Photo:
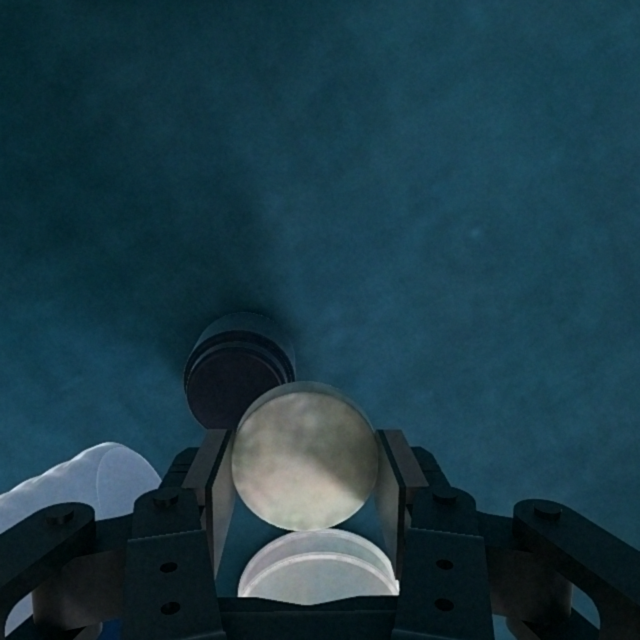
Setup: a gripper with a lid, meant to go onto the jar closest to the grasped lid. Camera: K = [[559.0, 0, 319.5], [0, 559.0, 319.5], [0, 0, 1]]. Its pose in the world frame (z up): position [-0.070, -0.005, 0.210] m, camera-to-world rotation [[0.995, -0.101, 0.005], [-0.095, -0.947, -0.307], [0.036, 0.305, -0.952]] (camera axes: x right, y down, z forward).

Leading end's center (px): (305,448)
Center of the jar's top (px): (236,396)
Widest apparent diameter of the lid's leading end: 141 px
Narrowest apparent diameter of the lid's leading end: 132 px
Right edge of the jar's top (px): (286,401)
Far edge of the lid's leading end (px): (296,512)
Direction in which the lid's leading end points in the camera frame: [-0.03, -0.18, 0.98]
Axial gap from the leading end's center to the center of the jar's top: 34.6 mm
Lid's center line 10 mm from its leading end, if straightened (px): (305,467)
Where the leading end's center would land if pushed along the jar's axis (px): (304,395)
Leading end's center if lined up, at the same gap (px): (223,449)

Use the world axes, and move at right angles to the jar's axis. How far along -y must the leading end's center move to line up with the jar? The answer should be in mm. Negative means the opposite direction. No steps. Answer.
-2.2

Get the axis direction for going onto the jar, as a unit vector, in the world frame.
[0.00, 0.00, -1.00]

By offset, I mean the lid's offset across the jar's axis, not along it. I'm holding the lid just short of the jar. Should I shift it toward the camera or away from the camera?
I should shift it away from the camera.

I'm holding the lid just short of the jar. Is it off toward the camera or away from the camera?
It's off toward the camera.

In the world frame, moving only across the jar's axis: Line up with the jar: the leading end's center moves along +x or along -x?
-x

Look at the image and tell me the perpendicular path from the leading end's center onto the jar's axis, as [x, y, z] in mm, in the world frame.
[-23.1, 2.2, 0.0]

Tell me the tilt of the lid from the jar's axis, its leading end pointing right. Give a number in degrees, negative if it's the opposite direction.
+1

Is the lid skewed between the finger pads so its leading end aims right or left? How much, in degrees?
0°

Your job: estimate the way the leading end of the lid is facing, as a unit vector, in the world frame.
[0.00, -0.13, -0.99]

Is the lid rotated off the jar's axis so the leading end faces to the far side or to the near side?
Far side

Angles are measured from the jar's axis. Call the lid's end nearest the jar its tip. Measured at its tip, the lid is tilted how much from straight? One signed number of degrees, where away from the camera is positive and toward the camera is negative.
+7°
